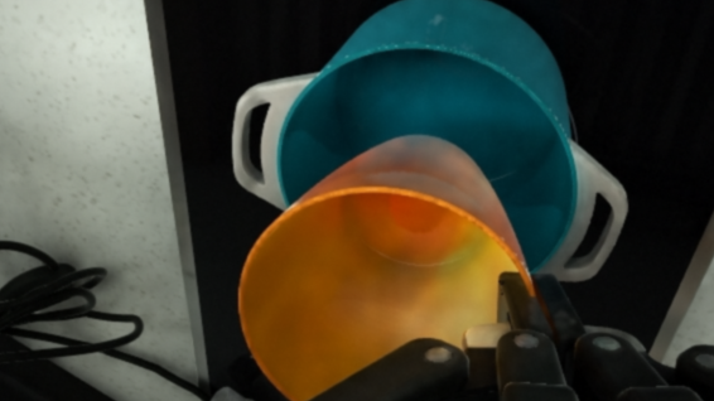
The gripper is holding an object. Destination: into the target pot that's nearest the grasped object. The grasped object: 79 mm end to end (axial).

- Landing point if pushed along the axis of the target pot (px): [422, 191]
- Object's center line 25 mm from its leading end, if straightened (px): [408, 238]
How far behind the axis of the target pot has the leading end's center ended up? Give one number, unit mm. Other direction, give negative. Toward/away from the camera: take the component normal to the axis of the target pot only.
0
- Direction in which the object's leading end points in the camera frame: [0.14, -0.41, 0.90]
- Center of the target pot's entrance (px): [421, 190]
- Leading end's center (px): [420, 197]
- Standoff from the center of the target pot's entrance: 4 mm
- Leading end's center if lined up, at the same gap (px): [419, 196]
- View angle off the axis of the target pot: 34°
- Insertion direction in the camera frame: [0.18, -0.54, 0.82]
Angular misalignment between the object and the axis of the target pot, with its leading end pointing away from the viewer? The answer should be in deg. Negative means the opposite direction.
+9
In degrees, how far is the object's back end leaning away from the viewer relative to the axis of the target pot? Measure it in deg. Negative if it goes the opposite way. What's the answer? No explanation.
-9
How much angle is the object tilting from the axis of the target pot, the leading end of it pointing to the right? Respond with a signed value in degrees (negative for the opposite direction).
0
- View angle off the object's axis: 26°
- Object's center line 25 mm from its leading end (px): [411, 229]
